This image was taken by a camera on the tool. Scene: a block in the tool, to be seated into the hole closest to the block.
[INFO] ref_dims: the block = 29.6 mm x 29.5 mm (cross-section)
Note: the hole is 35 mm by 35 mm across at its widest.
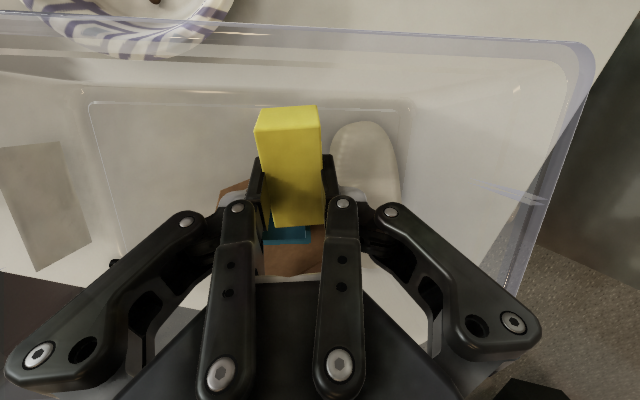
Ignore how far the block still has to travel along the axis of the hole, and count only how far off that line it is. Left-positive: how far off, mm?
-14.2 mm

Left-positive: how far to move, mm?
14.2 mm

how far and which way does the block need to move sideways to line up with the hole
14.2 mm left

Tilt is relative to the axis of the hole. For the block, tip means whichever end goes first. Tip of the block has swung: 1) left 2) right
2

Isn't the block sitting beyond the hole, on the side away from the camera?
No

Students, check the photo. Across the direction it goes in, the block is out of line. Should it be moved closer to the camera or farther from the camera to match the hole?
Farther

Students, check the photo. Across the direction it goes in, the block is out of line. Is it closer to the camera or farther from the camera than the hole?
Closer

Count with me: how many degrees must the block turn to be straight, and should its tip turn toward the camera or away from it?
13 degrees, away from the camera.

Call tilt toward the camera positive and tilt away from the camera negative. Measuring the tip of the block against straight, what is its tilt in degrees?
+13°
